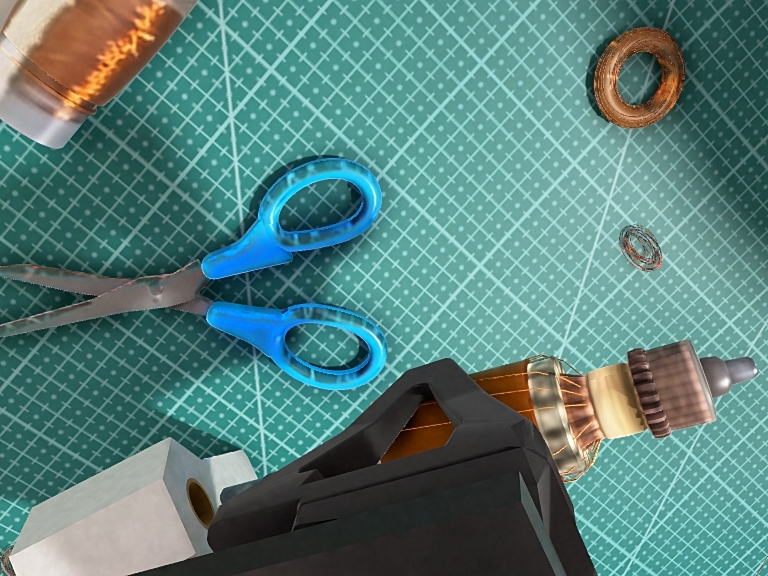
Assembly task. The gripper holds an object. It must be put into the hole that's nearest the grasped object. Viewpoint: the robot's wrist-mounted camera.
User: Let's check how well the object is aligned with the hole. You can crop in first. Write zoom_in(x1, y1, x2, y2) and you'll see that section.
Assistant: zoom_in(160, 470, 260, 570)
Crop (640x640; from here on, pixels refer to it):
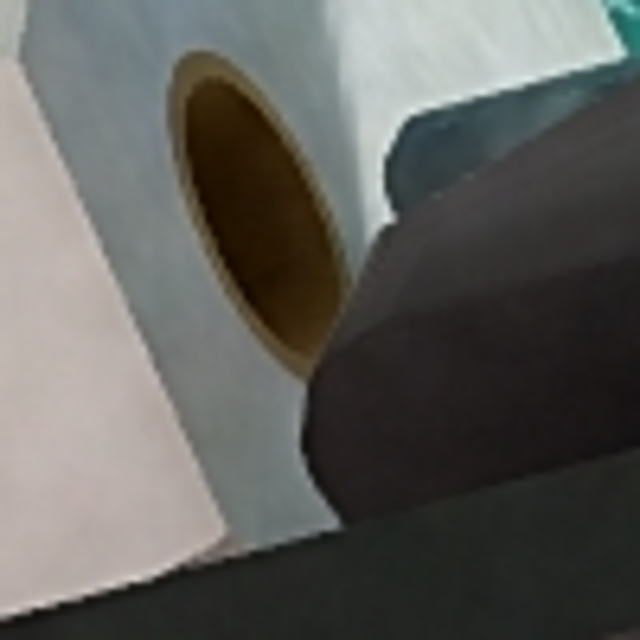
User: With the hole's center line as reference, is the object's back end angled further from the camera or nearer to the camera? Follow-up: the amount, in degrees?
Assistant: Nearer, 18°
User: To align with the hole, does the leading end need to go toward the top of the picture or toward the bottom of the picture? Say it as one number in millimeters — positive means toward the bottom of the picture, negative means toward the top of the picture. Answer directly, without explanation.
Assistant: -1.8
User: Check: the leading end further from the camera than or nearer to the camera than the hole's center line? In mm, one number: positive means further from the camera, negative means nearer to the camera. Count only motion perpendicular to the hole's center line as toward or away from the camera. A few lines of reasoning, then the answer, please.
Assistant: Leading end at [413, 184], hole at [264, 217]
Gap along the axis ≈ 5.9 mm
Pushed straight in, it lands at [303, 240]
Its miss has a component of 26.4 px further from the camera
Scale that way ≈ 7.64 px/mm
Offset = 26.4 / 7.64 = 3.5 mm
Answer: 3.5
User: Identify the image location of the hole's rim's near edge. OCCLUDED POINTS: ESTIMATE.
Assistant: [213, 242]
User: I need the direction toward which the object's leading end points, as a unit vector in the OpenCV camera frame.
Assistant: [-0.89, 0.30, 0.33]
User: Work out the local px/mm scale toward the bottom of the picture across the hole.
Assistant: 21.5
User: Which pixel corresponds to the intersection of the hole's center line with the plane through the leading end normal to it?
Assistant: [376, 159]
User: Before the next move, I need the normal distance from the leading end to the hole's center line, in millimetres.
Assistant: 3.9 mm
